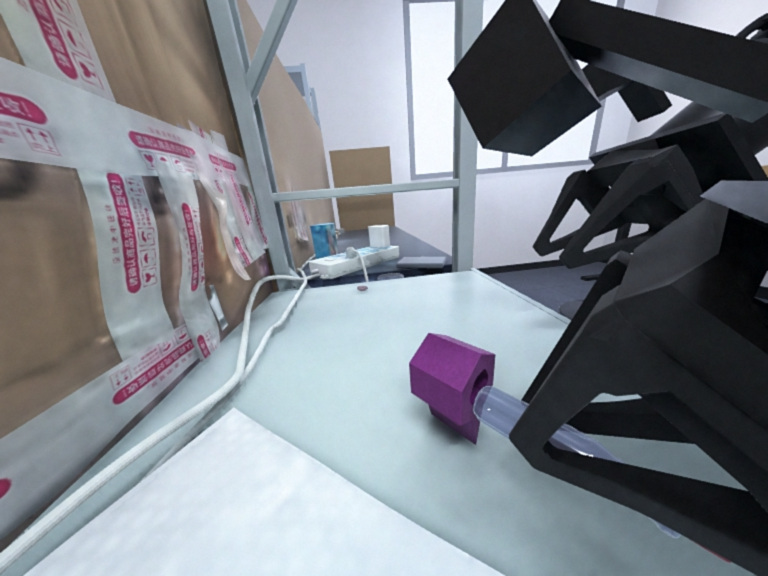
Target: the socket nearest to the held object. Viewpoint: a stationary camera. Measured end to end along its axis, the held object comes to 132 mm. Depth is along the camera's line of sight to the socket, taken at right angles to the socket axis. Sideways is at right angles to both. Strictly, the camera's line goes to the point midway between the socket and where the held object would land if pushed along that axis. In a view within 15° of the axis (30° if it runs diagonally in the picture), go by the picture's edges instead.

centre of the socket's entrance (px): (479, 387)
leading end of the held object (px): (477, 398)
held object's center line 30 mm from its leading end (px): (543, 436)
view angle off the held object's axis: 73.5°
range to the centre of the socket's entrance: 14.5 cm
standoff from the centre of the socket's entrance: 1 mm
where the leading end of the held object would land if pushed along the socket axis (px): (475, 397)
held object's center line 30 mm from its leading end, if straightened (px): (544, 435)
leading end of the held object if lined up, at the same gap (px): (481, 388)
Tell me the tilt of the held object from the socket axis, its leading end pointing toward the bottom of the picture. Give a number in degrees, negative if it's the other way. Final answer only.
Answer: -1.0
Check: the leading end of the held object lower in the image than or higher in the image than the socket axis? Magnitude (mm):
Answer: lower, 5 mm
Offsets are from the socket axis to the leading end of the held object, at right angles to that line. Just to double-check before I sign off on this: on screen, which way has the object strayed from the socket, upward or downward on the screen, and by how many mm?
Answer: Downward, 5 mm
